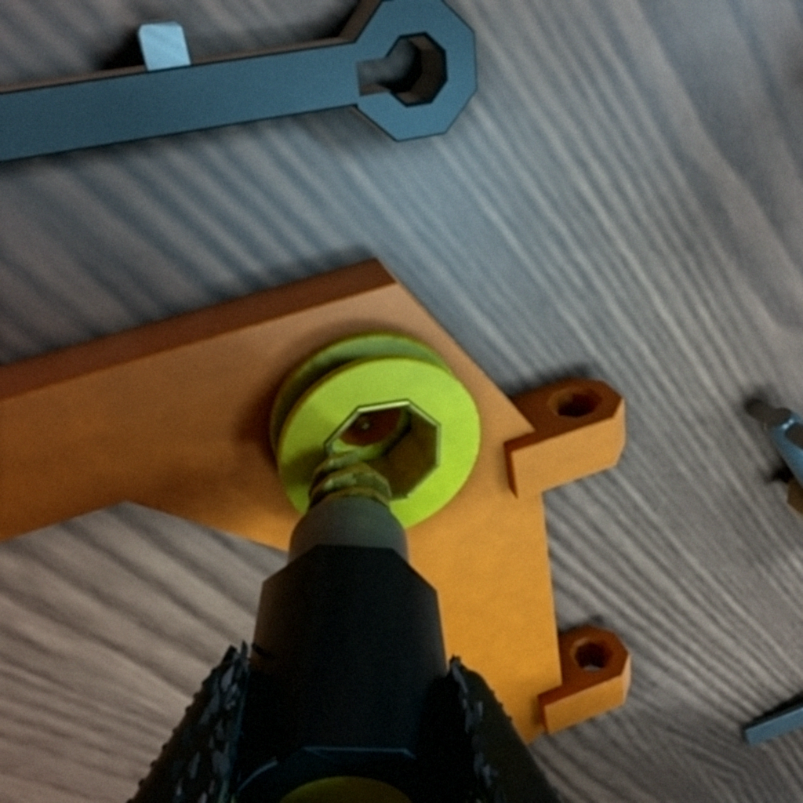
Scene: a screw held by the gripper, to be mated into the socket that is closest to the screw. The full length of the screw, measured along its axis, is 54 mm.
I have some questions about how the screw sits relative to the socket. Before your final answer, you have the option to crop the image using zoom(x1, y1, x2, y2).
zoom(120, 310, 580, 770)
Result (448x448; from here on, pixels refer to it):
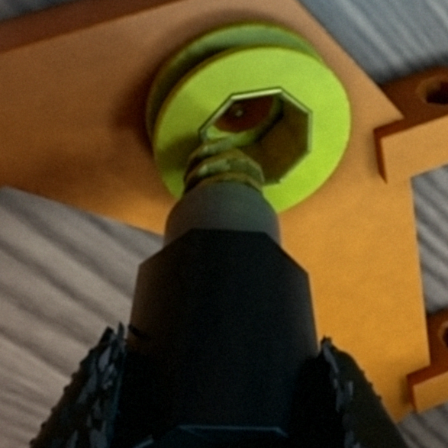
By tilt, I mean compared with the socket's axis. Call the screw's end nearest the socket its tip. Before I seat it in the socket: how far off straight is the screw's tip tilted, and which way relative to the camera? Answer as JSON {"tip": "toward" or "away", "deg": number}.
{"tip": "away", "deg": 5}
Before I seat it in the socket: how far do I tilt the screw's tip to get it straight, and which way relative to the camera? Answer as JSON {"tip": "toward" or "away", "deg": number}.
{"tip": "toward", "deg": 5}
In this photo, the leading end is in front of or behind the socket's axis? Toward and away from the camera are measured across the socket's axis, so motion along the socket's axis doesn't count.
In front
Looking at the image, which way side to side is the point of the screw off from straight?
Right
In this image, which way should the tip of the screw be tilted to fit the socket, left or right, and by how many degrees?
Left, 12 degrees
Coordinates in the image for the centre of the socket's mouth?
x=257, y=141
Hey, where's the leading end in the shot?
x=223, y=165
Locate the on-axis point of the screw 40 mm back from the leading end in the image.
x=220, y=376
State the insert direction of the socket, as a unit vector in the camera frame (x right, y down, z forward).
[-0.29, -0.47, 0.83]
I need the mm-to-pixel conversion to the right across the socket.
6.0
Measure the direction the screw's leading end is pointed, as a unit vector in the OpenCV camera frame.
[-0.05, -0.47, 0.88]
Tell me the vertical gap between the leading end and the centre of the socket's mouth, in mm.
5.1 mm
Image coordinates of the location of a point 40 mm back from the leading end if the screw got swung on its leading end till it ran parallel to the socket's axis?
x=305, y=368
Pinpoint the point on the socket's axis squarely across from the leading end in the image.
x=265, y=158
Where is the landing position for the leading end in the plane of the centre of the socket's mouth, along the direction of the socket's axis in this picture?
x=216, y=148
